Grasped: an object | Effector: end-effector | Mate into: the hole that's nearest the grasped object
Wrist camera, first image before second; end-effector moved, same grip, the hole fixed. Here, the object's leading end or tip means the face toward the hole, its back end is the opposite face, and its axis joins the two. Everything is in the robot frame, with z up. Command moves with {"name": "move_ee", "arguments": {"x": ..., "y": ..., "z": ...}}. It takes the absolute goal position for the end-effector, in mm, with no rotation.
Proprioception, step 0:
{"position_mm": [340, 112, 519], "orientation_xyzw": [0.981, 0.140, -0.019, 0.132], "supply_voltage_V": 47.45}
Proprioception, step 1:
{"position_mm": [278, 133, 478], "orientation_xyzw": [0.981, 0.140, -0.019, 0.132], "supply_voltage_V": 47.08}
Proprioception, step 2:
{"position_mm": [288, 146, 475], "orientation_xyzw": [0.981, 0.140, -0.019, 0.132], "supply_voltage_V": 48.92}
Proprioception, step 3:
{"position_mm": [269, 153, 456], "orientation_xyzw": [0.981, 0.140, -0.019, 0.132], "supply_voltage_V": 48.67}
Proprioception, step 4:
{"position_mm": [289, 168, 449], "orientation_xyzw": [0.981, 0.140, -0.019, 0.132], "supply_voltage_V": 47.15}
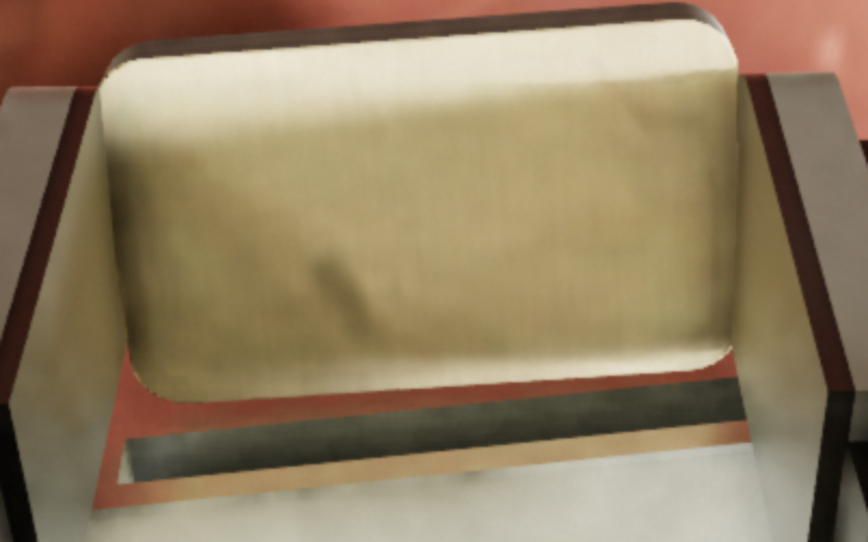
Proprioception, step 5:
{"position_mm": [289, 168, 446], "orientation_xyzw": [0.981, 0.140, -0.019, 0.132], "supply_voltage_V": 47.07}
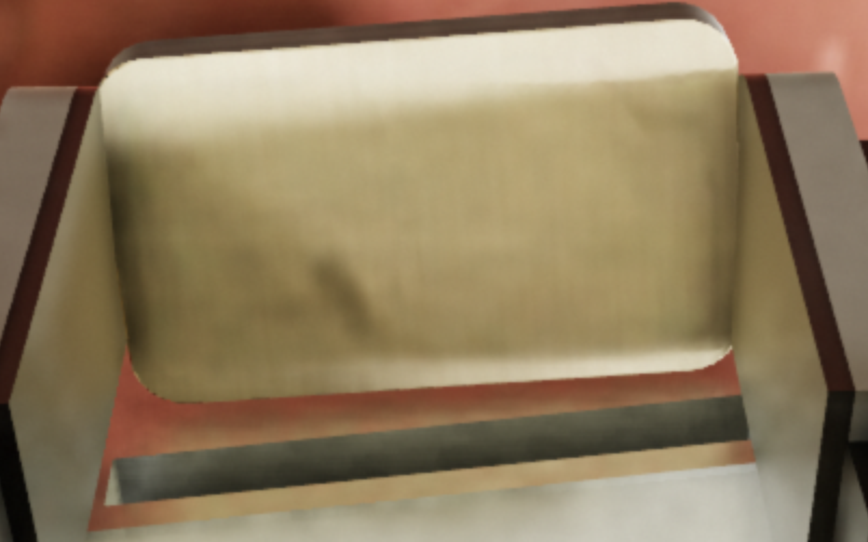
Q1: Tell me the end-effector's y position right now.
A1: 168 mm
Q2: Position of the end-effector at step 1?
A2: [278, 133, 478]
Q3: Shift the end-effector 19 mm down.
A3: {"name": "move_ee", "arguments": {"x": 289, "y": 168, "z": 427}}
